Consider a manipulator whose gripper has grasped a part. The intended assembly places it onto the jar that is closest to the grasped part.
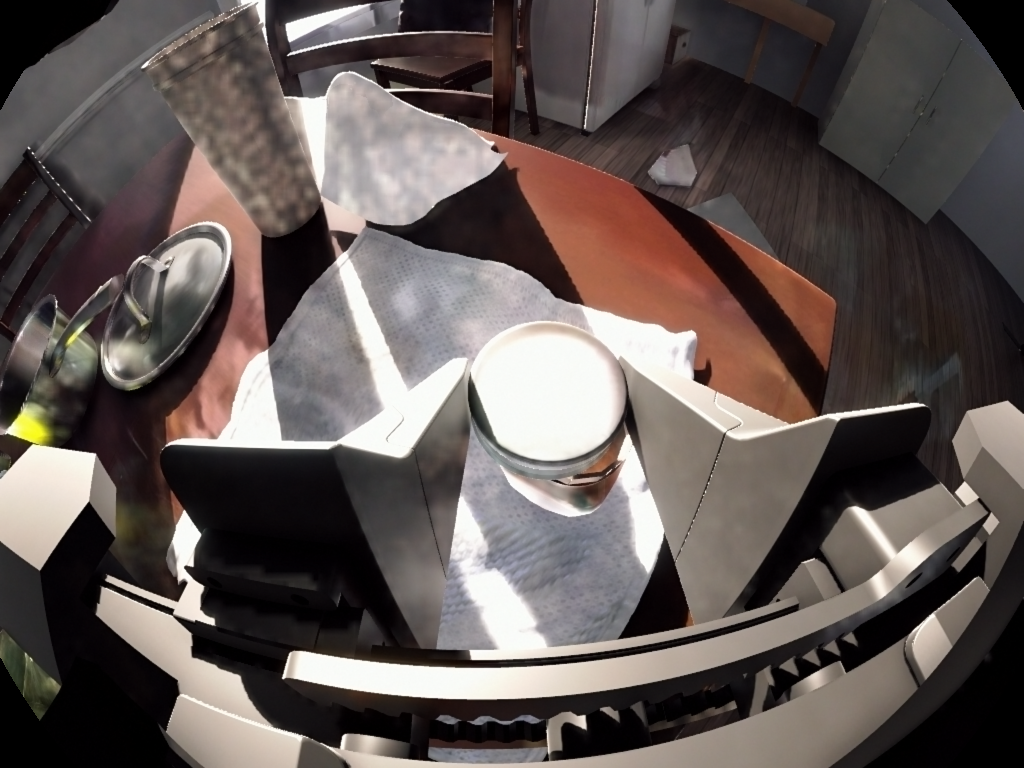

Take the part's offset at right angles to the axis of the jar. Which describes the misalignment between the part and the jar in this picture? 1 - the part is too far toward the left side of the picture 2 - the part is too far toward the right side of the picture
1
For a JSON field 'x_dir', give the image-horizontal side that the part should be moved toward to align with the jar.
right
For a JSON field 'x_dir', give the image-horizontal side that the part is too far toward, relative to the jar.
left
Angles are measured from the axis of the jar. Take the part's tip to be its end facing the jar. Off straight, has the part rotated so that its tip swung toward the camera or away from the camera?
Toward the camera
